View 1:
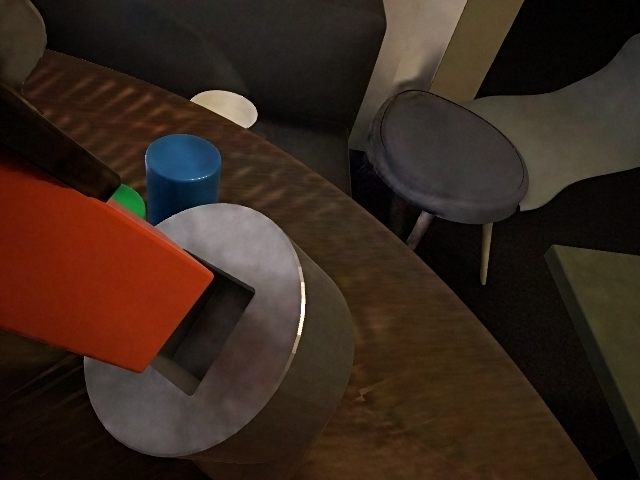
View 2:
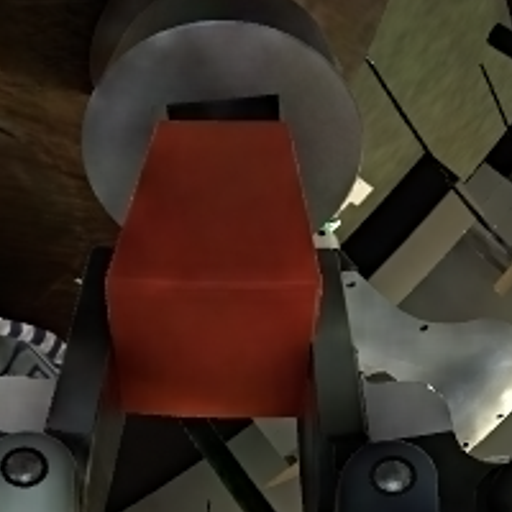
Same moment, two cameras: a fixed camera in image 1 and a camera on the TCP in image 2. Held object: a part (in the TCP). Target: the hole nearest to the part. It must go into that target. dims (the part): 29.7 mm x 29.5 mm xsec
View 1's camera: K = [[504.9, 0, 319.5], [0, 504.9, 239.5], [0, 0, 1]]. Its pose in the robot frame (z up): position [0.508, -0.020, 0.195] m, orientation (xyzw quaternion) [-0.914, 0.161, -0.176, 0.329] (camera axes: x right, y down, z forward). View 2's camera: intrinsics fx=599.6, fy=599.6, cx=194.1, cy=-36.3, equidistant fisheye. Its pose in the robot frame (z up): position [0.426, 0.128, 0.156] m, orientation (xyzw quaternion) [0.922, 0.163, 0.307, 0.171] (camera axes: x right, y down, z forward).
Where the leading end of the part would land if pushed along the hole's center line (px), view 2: (222, 150)
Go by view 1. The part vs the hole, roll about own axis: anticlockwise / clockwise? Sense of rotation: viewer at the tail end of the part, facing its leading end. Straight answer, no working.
Clockwise
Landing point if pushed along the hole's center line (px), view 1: (181, 312)
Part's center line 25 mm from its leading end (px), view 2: (218, 236)
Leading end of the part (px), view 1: (151, 297)
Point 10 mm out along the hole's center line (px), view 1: (163, 305)
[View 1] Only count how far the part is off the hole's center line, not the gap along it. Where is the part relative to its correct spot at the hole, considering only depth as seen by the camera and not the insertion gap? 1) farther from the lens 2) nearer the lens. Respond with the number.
1
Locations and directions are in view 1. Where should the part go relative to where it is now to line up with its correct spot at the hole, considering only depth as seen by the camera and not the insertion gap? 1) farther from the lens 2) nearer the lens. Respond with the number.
2
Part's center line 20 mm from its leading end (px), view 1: (90, 266)
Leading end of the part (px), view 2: (221, 177)
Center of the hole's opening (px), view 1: (185, 316)
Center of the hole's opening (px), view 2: (222, 157)
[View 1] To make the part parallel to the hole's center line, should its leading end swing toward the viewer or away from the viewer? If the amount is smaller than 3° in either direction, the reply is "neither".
Away
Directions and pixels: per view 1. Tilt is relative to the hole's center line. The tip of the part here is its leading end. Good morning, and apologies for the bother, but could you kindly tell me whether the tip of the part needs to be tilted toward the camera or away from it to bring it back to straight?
Away
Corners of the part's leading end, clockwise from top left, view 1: (159, 229), (218, 276), (142, 376), (91, 315)
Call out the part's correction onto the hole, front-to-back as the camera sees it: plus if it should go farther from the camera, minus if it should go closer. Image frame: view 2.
+2 mm
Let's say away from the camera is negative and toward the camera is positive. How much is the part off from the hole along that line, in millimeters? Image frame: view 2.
+2 mm
